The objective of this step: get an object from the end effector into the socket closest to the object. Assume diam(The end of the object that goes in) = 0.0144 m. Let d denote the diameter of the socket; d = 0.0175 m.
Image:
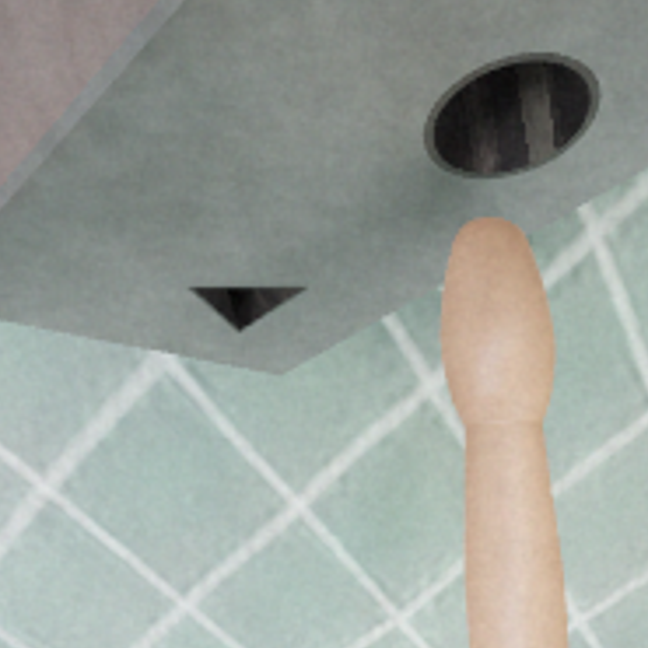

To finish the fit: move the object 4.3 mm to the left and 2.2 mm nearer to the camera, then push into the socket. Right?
No. That move goes the wrong way. Swing the object's rear end 8 deg to the right and 6 deg nearer to the camera, pivoting on its leading end. Move the object 4.3 mm to the right and 2.2 mm nearer to the camera. Then guide it straight in.
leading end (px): [489, 224]
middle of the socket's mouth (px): [511, 122]
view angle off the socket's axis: 66 deg
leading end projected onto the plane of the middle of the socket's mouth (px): [475, 146]
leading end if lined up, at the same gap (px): [524, 204]
